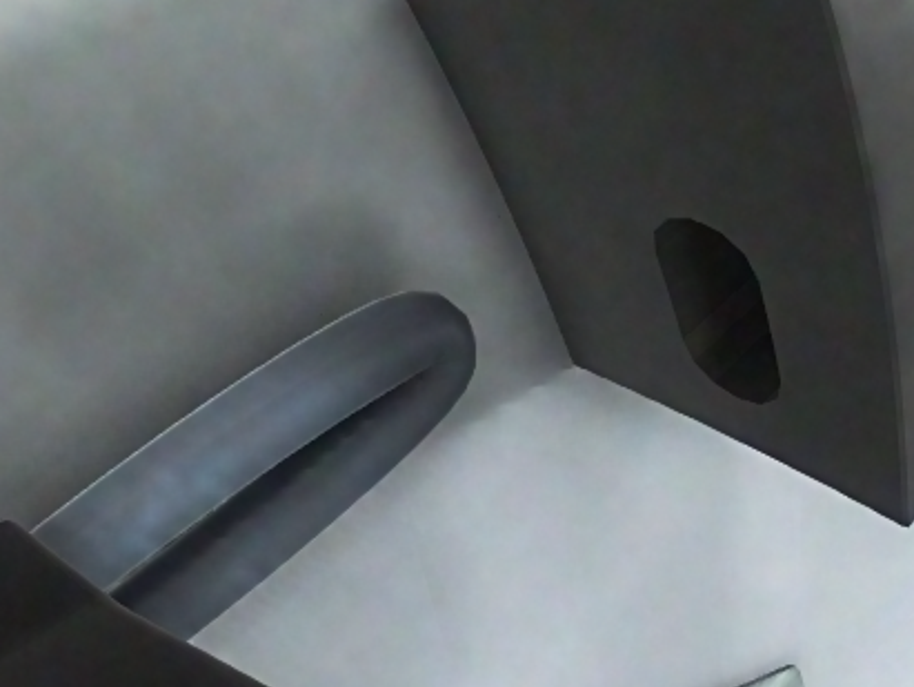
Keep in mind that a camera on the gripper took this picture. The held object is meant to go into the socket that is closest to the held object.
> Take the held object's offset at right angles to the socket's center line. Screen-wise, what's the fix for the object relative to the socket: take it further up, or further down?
Take it further down on the screen.

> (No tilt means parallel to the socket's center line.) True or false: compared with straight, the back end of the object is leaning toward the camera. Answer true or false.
true

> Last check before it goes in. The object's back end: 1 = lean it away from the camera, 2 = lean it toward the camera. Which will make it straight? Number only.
1

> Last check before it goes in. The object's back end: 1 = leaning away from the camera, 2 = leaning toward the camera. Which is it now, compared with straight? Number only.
2

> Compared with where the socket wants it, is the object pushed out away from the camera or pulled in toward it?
Pushed out
